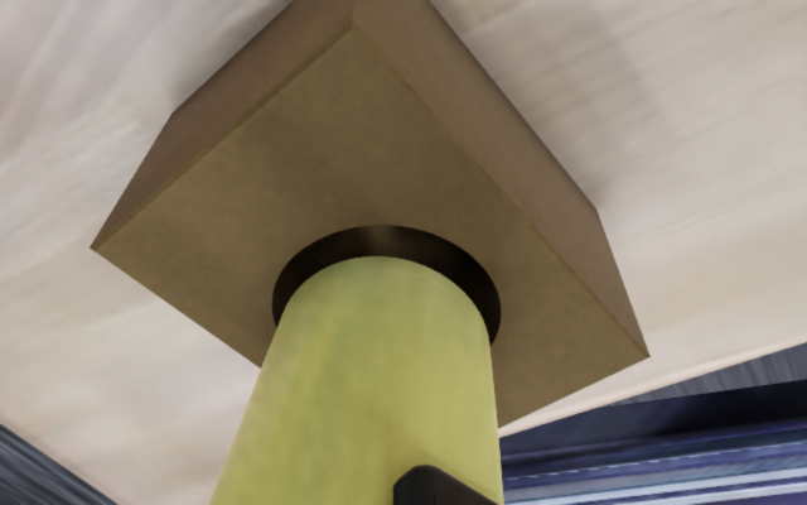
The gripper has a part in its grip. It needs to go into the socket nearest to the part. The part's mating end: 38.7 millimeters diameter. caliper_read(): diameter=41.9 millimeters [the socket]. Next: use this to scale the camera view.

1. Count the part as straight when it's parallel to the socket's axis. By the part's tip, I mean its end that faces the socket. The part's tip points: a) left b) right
b

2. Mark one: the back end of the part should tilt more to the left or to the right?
right

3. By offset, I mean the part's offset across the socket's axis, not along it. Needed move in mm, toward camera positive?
3.6 mm

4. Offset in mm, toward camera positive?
-3.6 mm

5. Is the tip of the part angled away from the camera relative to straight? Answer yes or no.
yes
